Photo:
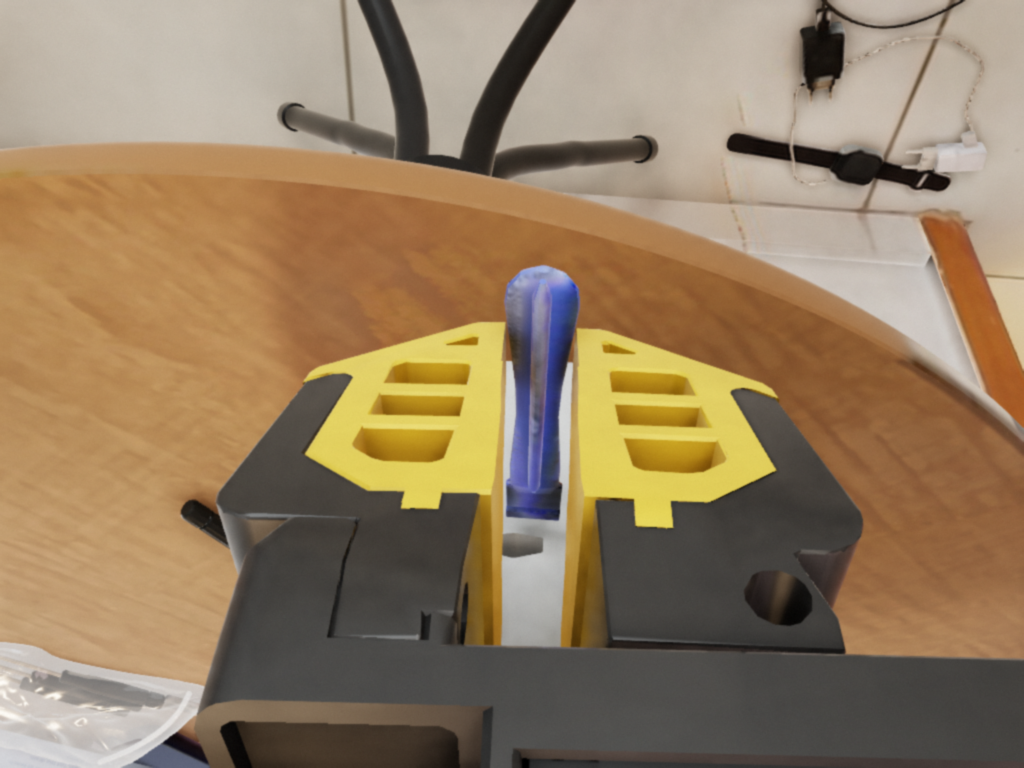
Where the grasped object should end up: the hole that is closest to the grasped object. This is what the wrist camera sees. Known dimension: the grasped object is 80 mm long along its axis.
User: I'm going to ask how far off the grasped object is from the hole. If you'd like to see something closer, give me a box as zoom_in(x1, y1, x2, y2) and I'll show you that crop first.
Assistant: zoom_in(430, 380, 670, 620)
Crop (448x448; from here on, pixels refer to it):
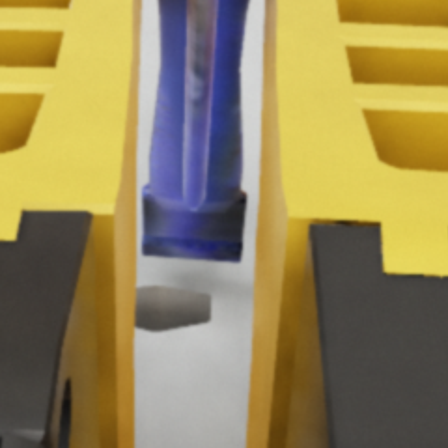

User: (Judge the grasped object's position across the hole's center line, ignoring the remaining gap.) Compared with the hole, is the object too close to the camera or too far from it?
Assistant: Too far

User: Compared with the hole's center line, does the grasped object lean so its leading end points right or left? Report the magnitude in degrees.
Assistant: Left, 1°

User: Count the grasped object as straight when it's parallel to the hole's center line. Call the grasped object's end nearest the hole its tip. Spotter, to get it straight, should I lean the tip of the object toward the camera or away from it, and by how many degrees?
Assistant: Toward the camera, 9°

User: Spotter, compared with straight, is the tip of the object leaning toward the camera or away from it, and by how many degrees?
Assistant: Away from the camera, 9°

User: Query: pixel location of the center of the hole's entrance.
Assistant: (156, 308)

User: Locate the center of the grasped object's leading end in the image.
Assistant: (192, 248)

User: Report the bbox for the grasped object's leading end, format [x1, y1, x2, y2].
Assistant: [141, 232, 242, 264]

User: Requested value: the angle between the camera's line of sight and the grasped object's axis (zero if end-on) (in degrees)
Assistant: 24°

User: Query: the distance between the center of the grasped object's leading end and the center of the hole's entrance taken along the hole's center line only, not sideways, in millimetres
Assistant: 9.0 mm

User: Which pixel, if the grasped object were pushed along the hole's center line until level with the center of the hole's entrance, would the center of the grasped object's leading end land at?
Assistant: (191, 290)

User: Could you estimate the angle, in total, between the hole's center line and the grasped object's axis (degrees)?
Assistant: 9°
